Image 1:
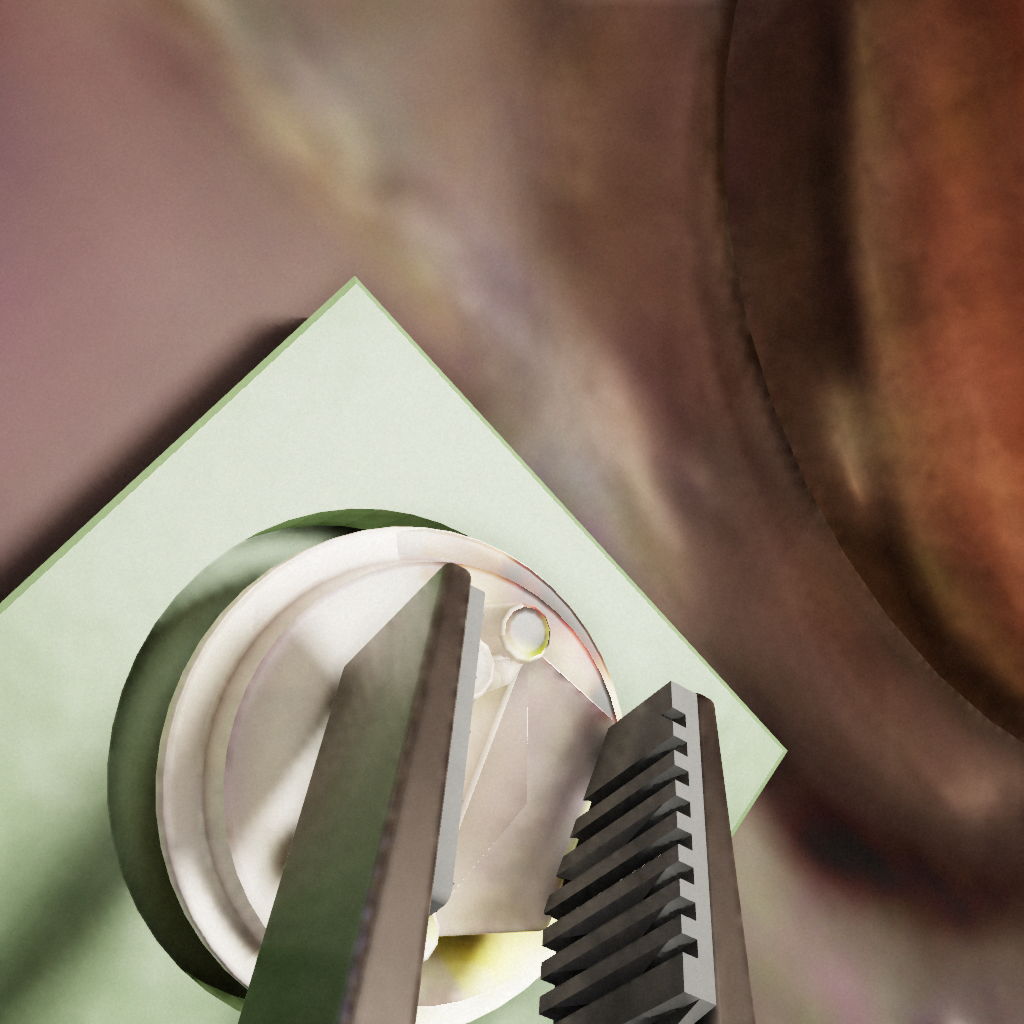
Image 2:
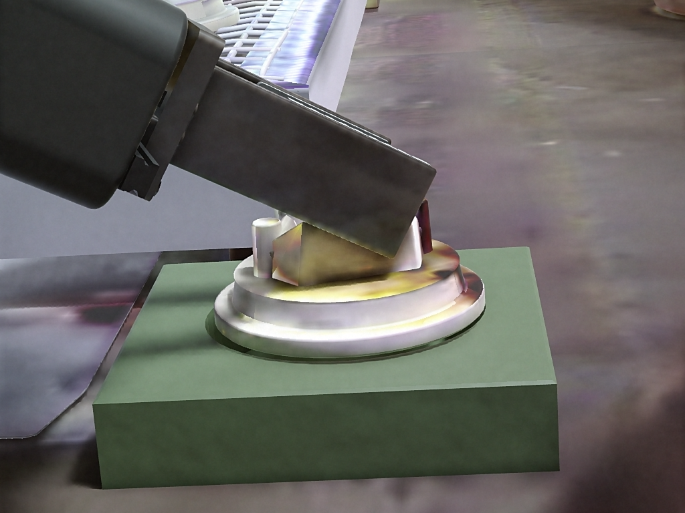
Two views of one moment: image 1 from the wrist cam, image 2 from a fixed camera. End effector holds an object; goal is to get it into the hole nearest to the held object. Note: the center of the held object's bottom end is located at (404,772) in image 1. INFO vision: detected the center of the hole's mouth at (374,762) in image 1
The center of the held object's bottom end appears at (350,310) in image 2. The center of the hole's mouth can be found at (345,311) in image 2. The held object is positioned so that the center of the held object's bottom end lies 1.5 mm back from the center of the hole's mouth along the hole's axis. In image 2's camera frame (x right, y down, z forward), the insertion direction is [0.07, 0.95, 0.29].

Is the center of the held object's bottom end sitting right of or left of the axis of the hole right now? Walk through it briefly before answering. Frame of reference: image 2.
Leading end at (350,310), hole at (345,311)
Gap along the axis ≈ 1.5 mm
Pushed straight in, it lands at (350,316)
Its miss has a component of 5.1 px right
Scale that way ≈ 3.99 px/mm
Offset = 5.1 / 3.99 = 1.3 mm
Answer: Right
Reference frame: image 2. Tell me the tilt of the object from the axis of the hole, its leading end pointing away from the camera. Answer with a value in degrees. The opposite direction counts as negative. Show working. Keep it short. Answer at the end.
If it were straight, the object would be seen about 71° from end-on
It's seen about 71° from end-on
Its back end leans 71 - 71 = 0°
Answer: 0
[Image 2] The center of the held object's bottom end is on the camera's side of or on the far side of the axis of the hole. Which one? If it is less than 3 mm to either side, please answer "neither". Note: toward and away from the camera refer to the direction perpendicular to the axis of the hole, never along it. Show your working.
Image 2: leading end at (350,310), hole at (345,311)
Image 1: leading end at (404,772), hole at (374,762)
Let g be the gap along the axis, d the offset away from image 2's camera, and s the offset to the right in image 2
s ≈ 1.3 mm
In image 2 it looks 0.1 mm out along the axis: 0.95 g + 0.32 d = 0.1
In image 1 it looks 4.3 mm out along the axis: 0.36 g - 0.8 d + 0.49 s = 4.3
Solving: g = 1.4 mm, d = -3.9 mm
Answer: Camera's side
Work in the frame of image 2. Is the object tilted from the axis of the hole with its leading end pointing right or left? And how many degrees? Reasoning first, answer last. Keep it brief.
Leading end at (350,310)
10 mm back along its center line: (347,272)
If it were straight, that would be at (347,272)
The difference has a component of 0.2 px left
At about 4.04 px/mm, that's 0.2 / 4.04 = 0.0 mm
Its back end leans asin(0.0 / 10) = 0° that way
Answer: 0 degrees
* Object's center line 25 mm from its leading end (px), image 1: (483,783)
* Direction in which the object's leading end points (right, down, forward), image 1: [-0.46, 0.14, 0.88]
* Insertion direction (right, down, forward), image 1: [-0.46, 0.15, 0.88]
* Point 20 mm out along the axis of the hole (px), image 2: (339,235)
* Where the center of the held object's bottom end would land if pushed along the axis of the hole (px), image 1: (400,772)
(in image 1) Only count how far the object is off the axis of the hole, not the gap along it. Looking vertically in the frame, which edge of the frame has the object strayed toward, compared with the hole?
The bottom edge
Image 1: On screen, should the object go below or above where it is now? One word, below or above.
above
